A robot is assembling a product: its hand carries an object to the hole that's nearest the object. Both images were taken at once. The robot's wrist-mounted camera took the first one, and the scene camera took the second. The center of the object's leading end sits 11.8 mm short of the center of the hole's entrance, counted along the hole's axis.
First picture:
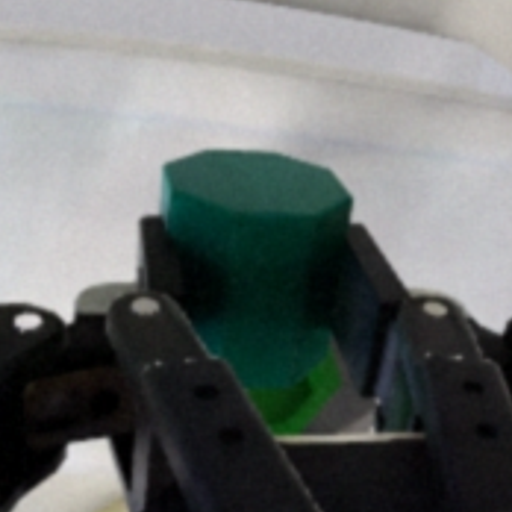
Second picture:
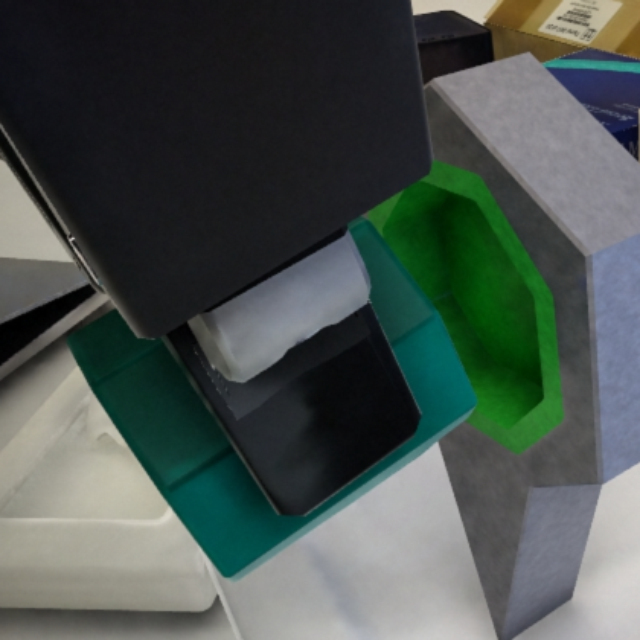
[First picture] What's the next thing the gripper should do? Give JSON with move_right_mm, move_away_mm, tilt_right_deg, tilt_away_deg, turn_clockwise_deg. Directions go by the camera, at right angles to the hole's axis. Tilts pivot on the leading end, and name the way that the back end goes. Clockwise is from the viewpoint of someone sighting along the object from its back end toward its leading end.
{"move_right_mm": 0.3, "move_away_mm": 5.0, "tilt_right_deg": -2, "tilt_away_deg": -15, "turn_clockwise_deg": 0}
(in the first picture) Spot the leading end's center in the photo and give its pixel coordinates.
(238, 342)
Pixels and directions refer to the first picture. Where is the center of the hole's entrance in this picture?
(238, 360)
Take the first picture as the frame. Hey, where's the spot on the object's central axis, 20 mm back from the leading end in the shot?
(247, 264)
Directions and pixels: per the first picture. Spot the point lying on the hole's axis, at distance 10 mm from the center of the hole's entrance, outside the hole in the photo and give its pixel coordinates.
(240, 332)
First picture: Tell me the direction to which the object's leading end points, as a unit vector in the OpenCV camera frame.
[-0.05, 0.91, 0.41]
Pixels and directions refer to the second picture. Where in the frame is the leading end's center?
(395, 309)
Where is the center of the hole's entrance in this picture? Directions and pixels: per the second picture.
(457, 308)
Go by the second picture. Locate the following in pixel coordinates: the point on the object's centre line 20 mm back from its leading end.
(279, 385)
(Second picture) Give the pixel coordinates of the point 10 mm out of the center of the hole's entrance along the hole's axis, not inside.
(404, 331)
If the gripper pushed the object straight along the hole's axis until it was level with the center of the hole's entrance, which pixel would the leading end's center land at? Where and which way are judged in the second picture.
(459, 282)
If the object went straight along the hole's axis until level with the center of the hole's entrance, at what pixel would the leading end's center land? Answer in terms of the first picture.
(235, 376)
